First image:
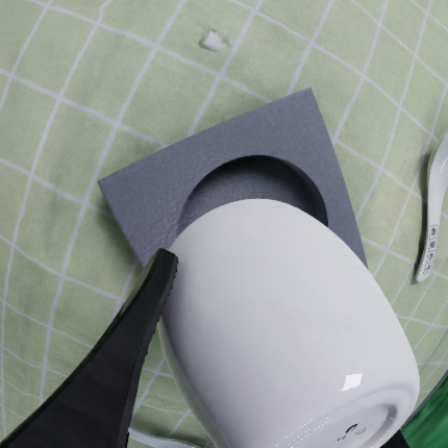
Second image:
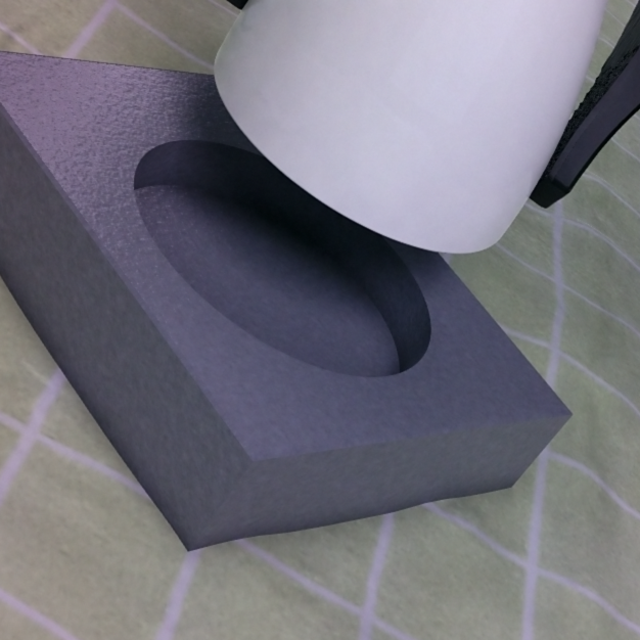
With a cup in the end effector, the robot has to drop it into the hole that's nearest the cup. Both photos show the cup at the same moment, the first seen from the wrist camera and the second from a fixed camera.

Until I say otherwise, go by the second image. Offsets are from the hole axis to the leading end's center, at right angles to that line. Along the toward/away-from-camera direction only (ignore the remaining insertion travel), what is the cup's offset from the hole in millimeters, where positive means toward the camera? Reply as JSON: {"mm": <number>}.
{"mm": -17}

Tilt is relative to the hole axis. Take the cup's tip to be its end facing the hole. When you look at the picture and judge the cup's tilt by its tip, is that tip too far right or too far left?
The tip is too far right.

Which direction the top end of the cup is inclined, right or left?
It is inclined to the left.

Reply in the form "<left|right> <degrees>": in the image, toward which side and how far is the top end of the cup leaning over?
left 2
